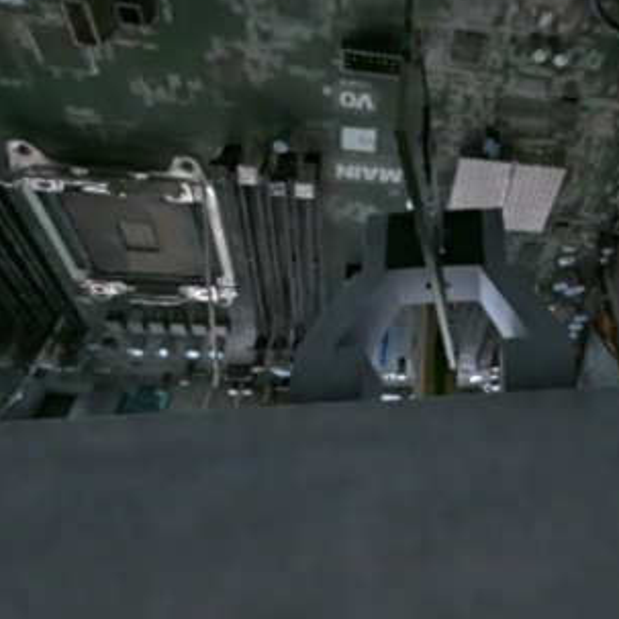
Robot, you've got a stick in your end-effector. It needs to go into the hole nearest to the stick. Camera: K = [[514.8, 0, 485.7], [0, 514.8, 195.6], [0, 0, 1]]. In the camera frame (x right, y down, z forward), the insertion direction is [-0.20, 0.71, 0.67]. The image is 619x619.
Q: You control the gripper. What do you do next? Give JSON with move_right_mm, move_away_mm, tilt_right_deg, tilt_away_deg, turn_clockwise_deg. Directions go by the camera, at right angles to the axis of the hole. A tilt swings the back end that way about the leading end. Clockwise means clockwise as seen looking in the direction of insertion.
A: {"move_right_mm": -1.0, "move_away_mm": 2.6, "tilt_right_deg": 8, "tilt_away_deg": 17, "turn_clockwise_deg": 0}
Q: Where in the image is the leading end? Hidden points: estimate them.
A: (453, 326)
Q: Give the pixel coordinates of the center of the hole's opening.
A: (440, 363)
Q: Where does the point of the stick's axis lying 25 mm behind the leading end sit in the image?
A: (449, 302)
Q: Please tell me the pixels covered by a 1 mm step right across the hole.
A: 2.4
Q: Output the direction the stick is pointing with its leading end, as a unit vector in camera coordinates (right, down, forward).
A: [0.01, 0.53, 0.85]
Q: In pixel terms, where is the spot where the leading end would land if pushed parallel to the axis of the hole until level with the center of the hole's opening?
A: (441, 369)
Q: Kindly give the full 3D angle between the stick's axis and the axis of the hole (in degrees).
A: 19
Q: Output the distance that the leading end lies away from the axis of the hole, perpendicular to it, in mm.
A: 3
